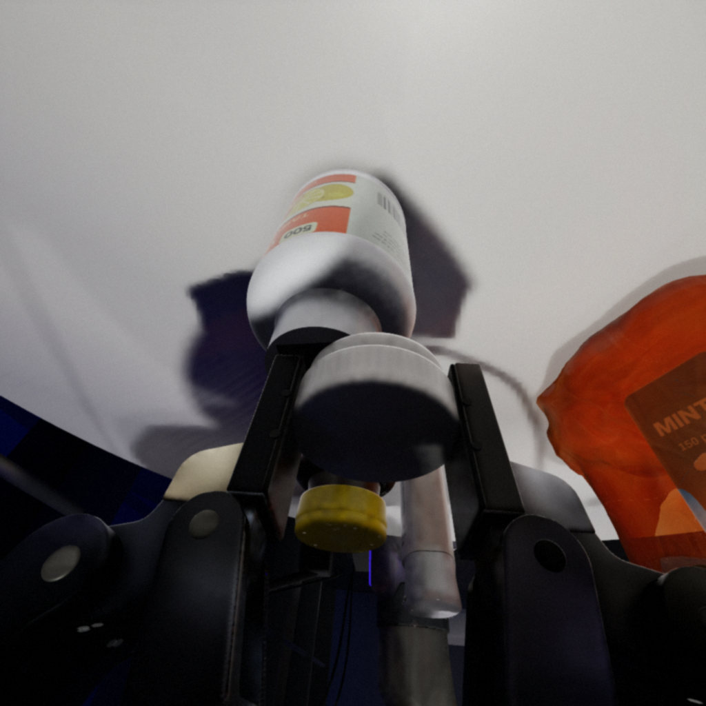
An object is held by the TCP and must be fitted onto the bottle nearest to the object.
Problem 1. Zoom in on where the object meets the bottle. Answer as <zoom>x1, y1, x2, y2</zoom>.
<zoom>220, 220, 570, 570</zoom>
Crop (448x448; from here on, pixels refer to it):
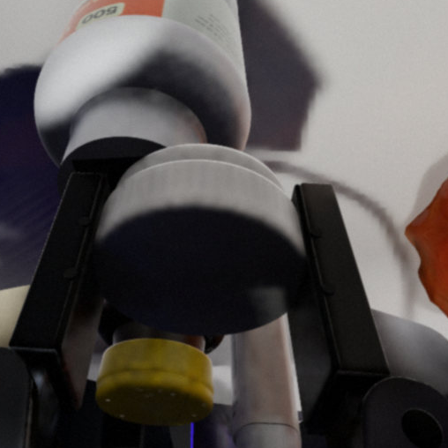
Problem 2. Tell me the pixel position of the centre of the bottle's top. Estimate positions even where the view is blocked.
(129, 193)
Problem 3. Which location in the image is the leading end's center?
(199, 213)
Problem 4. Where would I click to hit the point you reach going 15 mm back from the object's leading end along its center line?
(197, 272)
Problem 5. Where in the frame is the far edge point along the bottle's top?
(129, 238)
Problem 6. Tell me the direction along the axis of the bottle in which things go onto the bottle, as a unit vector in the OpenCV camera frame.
[0.06, -0.68, 0.73]
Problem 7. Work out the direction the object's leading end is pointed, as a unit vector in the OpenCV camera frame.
[0.08, -0.65, 0.76]
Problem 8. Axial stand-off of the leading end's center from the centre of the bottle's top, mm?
4.8 mm
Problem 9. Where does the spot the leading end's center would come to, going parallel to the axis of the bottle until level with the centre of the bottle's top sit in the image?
(199, 196)
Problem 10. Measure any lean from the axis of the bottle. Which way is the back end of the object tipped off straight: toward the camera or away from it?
The back end is tipped toward the camera.
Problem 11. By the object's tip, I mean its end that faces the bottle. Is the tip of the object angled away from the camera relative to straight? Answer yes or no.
yes
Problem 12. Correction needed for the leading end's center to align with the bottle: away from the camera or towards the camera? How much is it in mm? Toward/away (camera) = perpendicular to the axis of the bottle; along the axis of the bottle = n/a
away, 1.2 mm
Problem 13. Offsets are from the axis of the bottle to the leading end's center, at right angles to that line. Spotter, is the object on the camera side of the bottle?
Yes
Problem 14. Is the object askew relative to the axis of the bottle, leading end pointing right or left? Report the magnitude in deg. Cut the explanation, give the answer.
right, 1 degree
